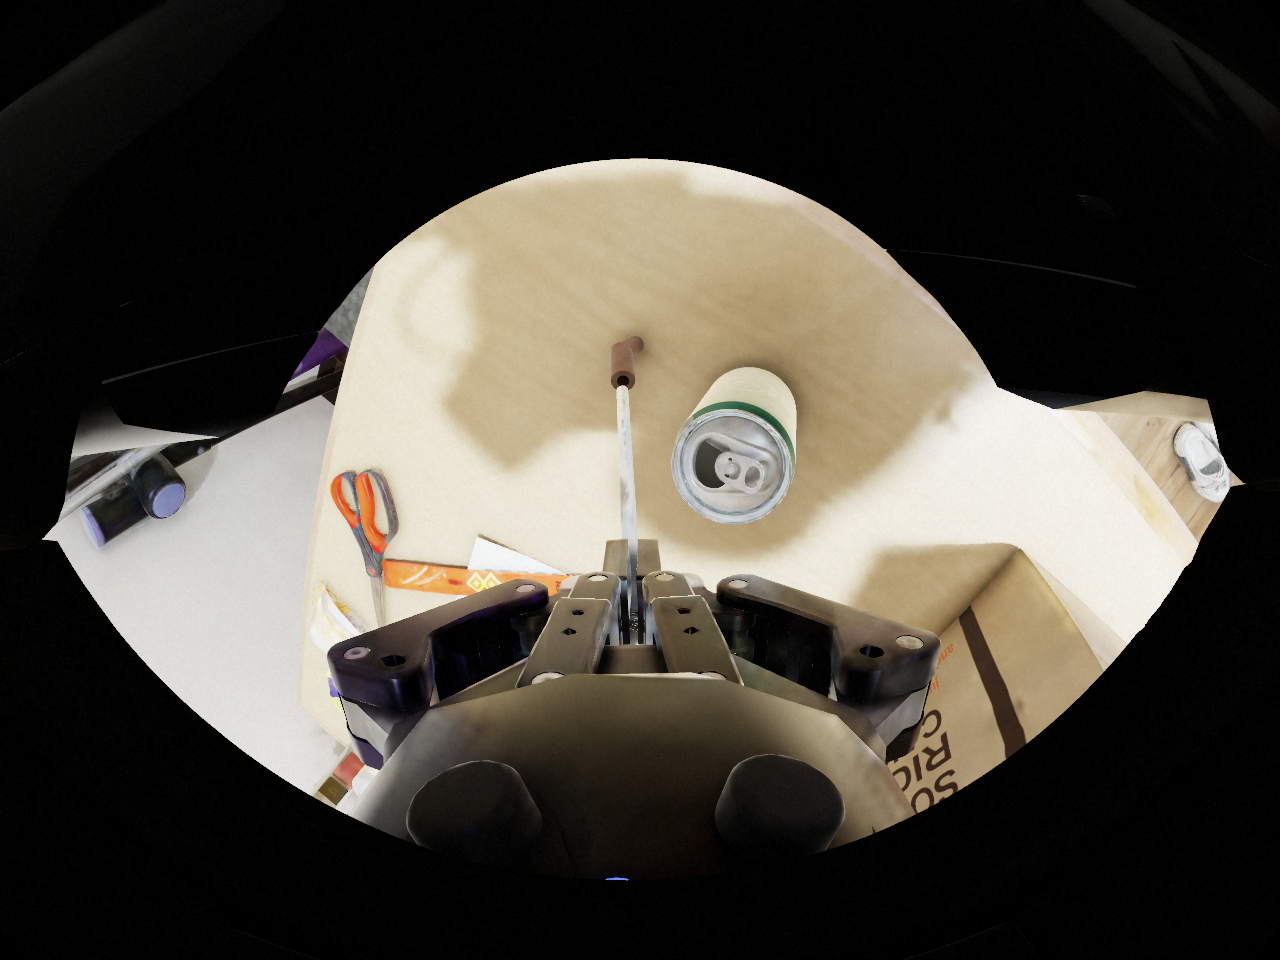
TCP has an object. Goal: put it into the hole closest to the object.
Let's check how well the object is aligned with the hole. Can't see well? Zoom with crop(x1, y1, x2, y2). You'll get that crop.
crop(560, 350, 660, 450)
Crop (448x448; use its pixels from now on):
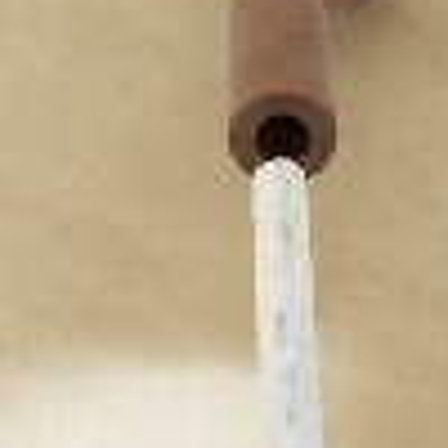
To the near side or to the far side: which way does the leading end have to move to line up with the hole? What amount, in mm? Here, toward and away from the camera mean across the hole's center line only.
Far side, 2.1 mm
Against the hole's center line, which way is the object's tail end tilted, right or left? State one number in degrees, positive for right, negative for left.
0
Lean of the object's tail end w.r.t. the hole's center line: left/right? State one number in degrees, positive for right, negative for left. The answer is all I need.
0
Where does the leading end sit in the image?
[279, 181]
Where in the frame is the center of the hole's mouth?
[282, 139]
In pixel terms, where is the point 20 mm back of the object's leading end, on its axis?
[283, 276]
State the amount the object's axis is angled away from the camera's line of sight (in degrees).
30°
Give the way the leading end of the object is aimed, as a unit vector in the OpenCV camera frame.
[-0.05, -0.64, 0.77]
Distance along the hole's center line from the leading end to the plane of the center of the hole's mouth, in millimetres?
13.6 mm
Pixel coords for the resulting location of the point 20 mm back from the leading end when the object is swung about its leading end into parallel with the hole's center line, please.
[285, 275]
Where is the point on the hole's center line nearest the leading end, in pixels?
[286, 196]
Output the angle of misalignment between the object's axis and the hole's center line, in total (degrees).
1°
